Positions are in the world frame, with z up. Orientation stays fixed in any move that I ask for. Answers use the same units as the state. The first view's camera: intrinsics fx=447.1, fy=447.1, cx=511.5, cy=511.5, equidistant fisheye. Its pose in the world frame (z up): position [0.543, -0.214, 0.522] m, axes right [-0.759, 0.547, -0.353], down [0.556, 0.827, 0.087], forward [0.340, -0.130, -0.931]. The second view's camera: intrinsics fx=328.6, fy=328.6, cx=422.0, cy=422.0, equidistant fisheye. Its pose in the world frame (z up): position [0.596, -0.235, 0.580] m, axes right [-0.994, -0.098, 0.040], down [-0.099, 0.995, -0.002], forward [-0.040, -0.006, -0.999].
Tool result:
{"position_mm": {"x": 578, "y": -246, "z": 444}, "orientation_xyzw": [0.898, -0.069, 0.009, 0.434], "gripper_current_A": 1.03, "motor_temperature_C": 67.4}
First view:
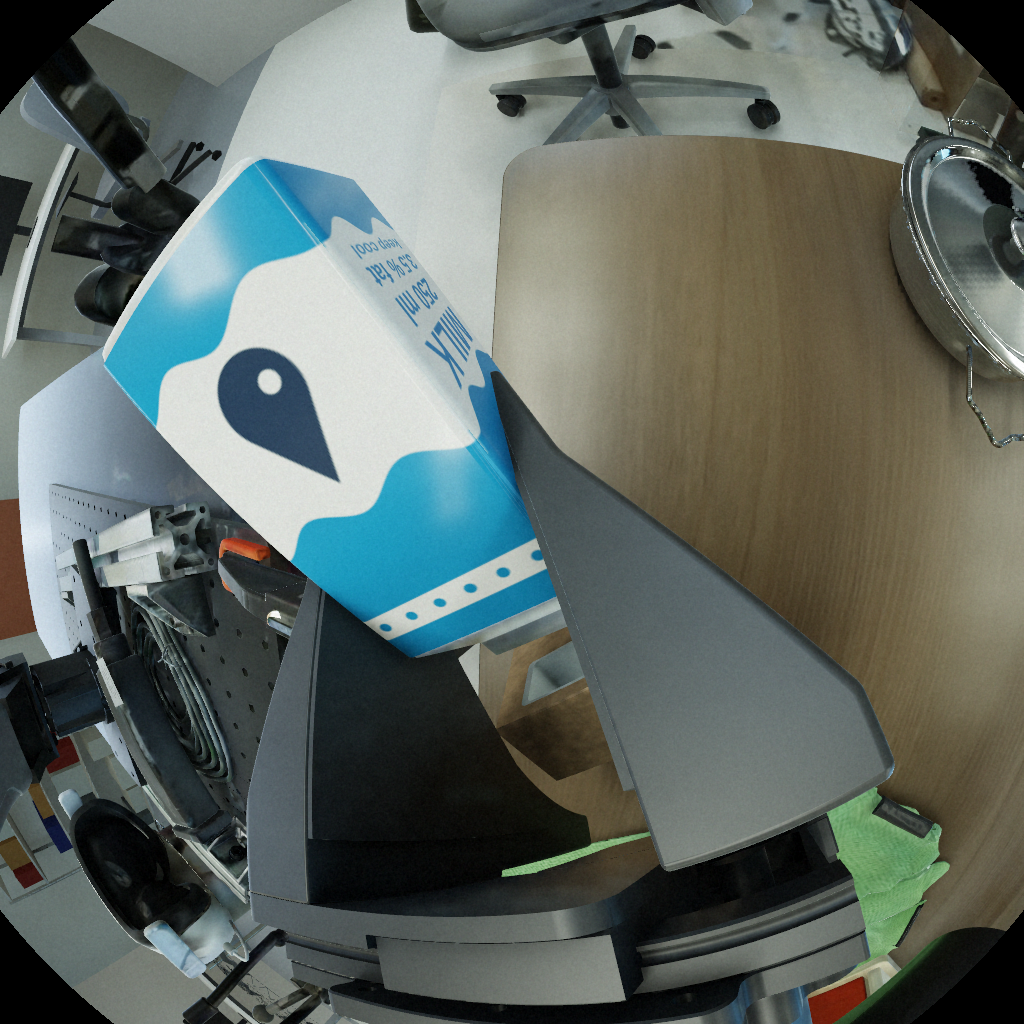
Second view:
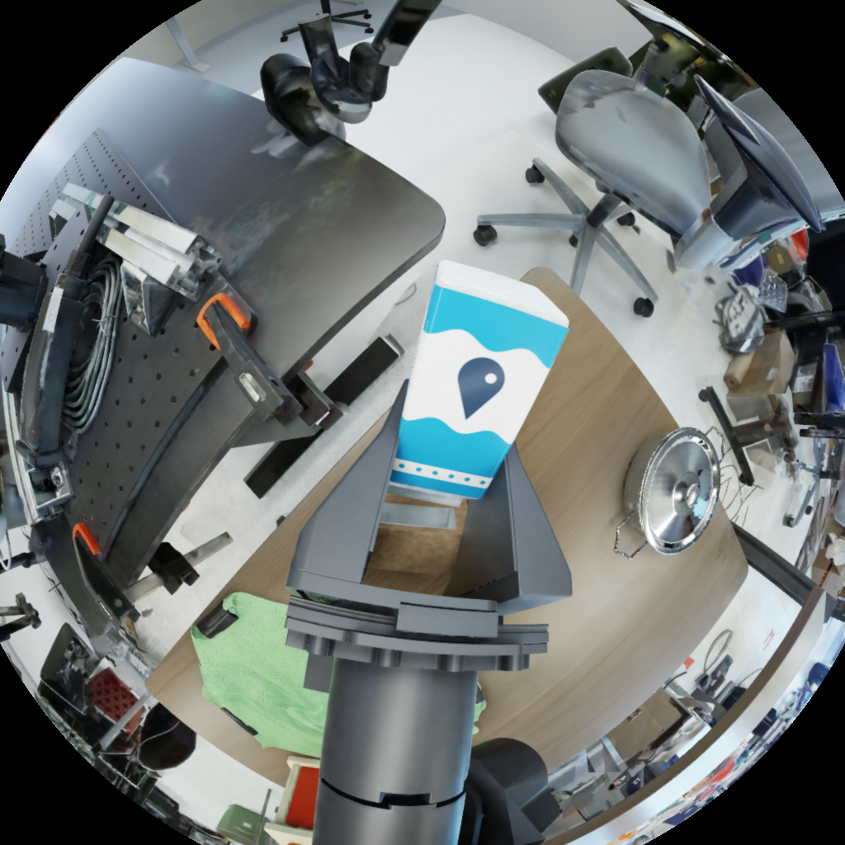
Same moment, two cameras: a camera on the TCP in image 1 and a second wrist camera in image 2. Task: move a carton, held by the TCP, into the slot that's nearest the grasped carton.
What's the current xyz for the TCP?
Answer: {"x": 578, "y": -246, "z": 444}

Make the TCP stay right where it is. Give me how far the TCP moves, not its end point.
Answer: {"x": 0, "y": 0, "z": 0}
